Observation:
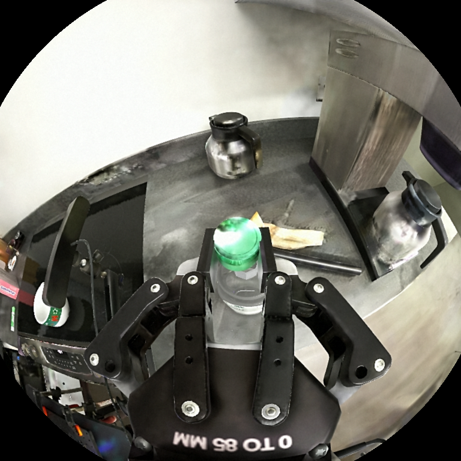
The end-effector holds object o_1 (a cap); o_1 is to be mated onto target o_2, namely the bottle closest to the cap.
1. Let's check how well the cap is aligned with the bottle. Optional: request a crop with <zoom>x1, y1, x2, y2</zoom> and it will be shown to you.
<zoom>190, 210, 290, 310</zoom>
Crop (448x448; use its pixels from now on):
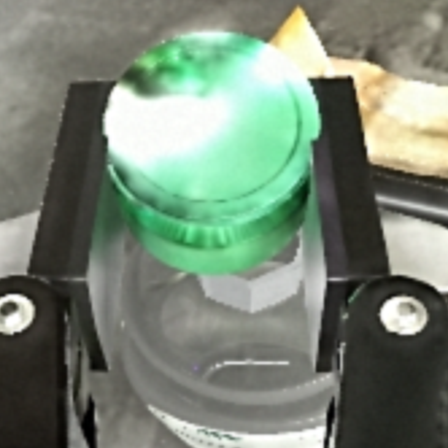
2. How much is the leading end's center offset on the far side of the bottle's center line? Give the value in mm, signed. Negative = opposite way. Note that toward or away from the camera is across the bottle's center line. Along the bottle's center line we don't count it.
-2.5
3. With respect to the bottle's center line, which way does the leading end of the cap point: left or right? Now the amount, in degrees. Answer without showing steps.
left, 1°
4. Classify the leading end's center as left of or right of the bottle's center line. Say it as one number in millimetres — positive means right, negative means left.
-4.9
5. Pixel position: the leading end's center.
[214, 182]
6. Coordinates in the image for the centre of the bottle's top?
[248, 223]
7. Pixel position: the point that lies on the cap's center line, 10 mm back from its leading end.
[212, 153]
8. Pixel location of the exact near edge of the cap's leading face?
[223, 275]
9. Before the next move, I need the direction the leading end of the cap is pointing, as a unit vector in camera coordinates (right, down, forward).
[0.07, 0.52, 0.85]
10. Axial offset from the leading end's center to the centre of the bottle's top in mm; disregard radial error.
24.8 mm
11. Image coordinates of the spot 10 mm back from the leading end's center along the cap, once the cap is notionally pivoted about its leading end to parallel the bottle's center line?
[210, 153]
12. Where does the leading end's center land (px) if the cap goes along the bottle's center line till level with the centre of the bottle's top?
[222, 239]
